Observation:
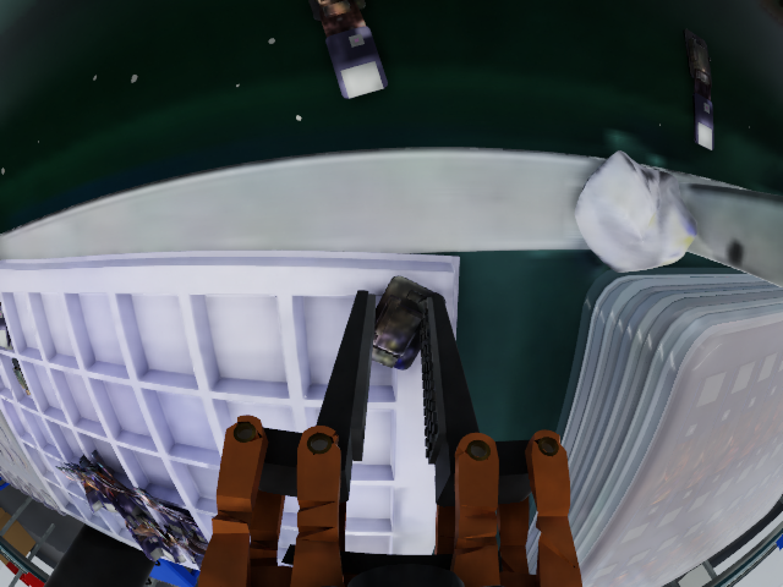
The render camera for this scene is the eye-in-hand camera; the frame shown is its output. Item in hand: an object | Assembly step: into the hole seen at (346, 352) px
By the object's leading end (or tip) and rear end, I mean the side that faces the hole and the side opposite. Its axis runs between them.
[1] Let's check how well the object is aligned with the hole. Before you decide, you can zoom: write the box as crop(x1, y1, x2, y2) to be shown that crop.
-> crop(260, 120, 600, 460)
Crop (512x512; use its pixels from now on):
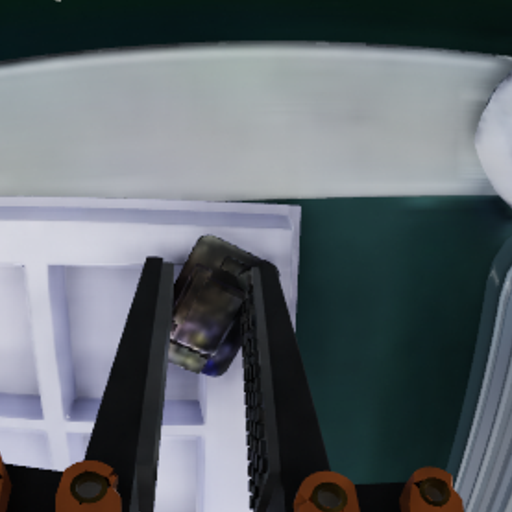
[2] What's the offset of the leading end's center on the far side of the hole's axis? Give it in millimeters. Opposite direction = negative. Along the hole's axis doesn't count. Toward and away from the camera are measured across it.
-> -17.4
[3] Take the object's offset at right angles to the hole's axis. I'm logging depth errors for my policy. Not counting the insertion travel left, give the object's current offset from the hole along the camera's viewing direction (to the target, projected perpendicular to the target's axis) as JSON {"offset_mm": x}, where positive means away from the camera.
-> {"offset_mm": -17.4}
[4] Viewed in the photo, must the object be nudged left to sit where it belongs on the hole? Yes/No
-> Yes
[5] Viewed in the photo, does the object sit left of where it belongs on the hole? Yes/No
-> No
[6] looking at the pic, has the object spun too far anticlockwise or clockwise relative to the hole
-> clockwise
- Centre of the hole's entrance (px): (129, 350)
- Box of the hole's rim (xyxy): [46, 264, 208, 425]
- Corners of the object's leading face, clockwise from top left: (202, 229), (284, 269), (220, 379), (142, 345)
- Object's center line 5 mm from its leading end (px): (212, 314)
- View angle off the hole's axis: 28 degrees
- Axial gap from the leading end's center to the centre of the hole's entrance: 2.1 mm
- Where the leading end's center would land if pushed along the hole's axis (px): (211, 305)
